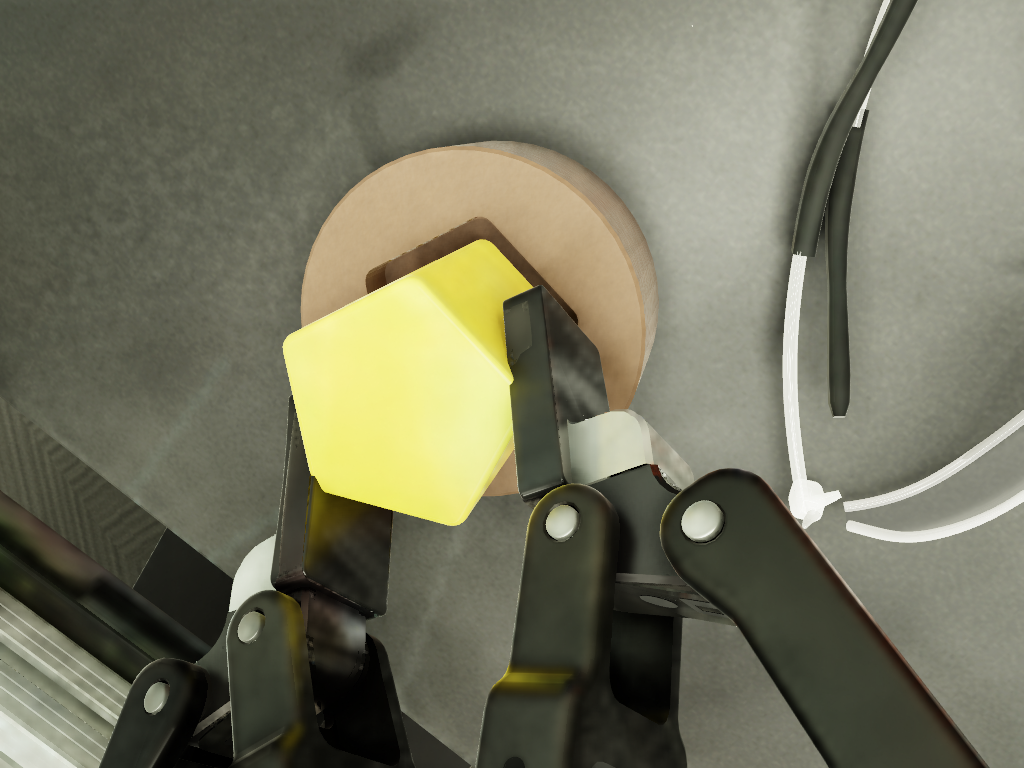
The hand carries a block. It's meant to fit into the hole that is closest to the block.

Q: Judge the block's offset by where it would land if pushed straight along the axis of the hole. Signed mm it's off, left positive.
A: -3.8 mm
